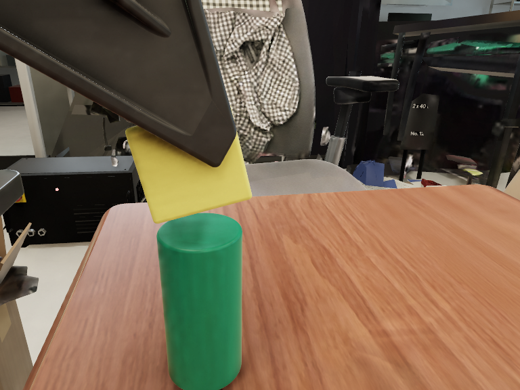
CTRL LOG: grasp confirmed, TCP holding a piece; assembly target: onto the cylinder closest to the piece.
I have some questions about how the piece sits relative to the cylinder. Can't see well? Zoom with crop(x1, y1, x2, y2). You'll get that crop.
crop(130, 100, 320, 290)
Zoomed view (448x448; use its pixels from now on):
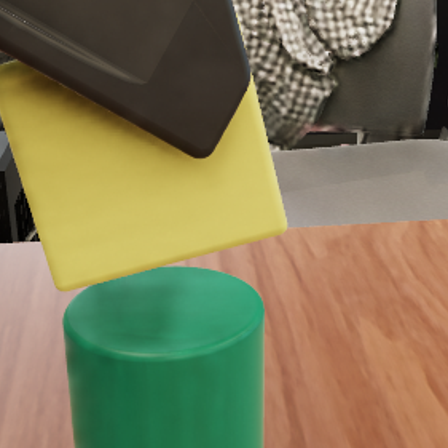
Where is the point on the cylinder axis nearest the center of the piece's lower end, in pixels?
(161, 232)
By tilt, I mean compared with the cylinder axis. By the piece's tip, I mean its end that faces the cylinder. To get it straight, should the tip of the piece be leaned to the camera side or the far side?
Lean it 9° to the far side.
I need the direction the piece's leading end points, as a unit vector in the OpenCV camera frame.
[0.23, 0.94, 0.25]
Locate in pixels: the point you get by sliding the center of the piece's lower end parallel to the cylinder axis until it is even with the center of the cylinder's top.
(178, 310)
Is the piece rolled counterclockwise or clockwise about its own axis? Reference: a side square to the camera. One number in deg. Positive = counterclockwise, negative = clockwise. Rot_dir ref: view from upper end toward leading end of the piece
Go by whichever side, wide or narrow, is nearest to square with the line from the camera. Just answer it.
-4
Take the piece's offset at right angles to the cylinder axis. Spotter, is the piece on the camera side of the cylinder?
Yes
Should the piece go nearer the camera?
No
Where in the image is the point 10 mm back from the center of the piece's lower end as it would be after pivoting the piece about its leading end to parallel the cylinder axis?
(172, 170)
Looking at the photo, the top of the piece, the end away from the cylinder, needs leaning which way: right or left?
right
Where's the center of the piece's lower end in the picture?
(175, 237)
